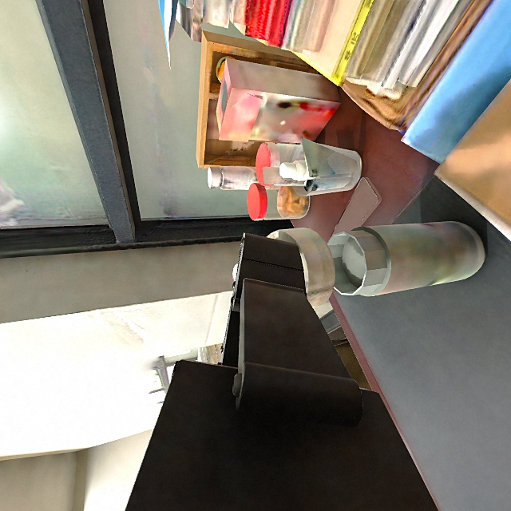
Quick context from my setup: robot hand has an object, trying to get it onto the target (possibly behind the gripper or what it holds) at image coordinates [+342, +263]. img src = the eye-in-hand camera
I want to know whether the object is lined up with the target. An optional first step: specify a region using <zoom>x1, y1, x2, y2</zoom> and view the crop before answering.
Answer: <zoom>240, 180, 410, 350</zoom>
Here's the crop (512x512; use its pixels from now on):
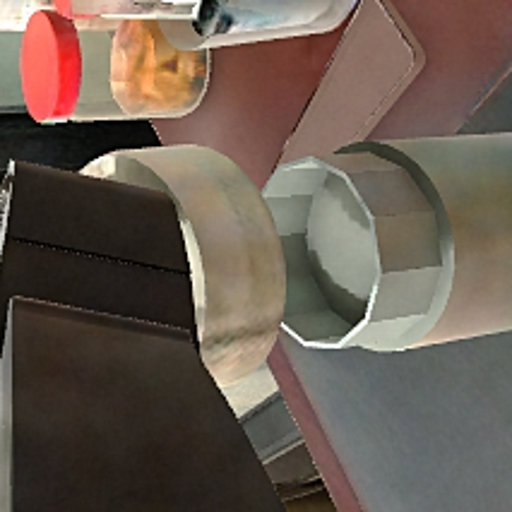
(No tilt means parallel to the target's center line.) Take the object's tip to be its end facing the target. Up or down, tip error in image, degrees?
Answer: Up 2°
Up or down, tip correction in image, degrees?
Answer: Down 2°
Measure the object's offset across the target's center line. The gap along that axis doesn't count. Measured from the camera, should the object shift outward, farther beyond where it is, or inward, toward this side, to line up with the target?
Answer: Outward
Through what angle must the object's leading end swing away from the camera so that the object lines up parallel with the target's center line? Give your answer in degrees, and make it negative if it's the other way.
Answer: -11
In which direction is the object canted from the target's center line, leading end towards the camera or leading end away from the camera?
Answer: Away
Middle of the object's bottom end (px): [189, 266]
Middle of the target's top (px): [307, 253]
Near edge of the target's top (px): [378, 245]
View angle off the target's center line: 52°
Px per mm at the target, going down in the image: 3.5
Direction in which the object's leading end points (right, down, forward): [0.85, -0.10, 0.52]
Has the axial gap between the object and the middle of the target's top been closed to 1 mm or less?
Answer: No
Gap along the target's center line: 44 mm
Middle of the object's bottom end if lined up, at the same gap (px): [171, 269]
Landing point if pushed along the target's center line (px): [330, 249]
